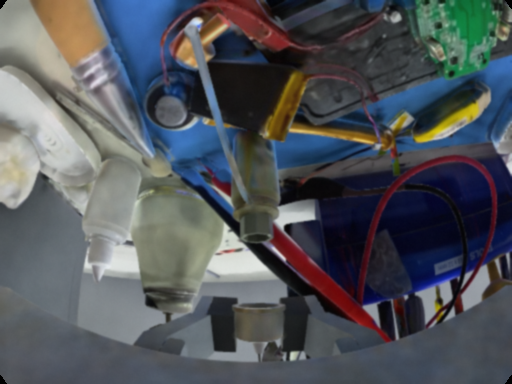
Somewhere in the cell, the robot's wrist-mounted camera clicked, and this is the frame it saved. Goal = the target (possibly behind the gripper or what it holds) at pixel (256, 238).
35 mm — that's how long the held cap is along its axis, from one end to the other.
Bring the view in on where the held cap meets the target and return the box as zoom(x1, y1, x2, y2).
zoom(160, 150, 360, 350)
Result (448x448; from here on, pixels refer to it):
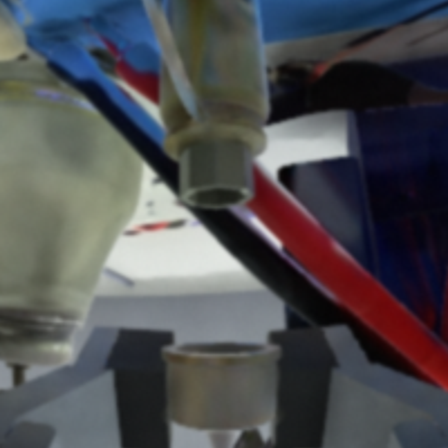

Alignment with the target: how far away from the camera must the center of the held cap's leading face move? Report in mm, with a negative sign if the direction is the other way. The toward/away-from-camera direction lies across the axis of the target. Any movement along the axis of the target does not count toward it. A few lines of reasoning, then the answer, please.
Leading end at (221, 348), target at (217, 197)
Gap along the axis ≈ 27.5 mm
Pushed straight on, it lands at (216, 194)
Its miss has a component of 3.3 px toward the camera
Scale that way ≈ 1.74 px/mm
Offset = 3.3 / 1.74 = 1.9 mm
Final answer: 1.9

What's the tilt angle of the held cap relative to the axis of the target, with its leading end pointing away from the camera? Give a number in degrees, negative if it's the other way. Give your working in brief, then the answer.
If it were straight, the held cap would be seen about 89° from end-on
It's seen about 97° from end-on
Its tail end leans 97 - 89 = 8° away from the camera, so its leading end points toward the camera
Final answer: -8

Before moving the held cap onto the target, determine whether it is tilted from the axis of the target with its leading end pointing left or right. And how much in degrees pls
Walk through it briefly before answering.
Leading end at (221, 348)
10 mm back along its center line: (221, 405)
If it were straight, that would be at (223, 406)
The difference has a component of 1.6 px left
At about 6.16 px/mm, that's 1.6 / 6.16 = 0.3 mm
Its tail end leans asin(0.3 / 10) = 2° that way, so its leading end points right
Final answer: right, 2 degrees
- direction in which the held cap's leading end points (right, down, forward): [-0.01, -0.92, 0.39]
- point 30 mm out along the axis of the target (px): (222, 362)
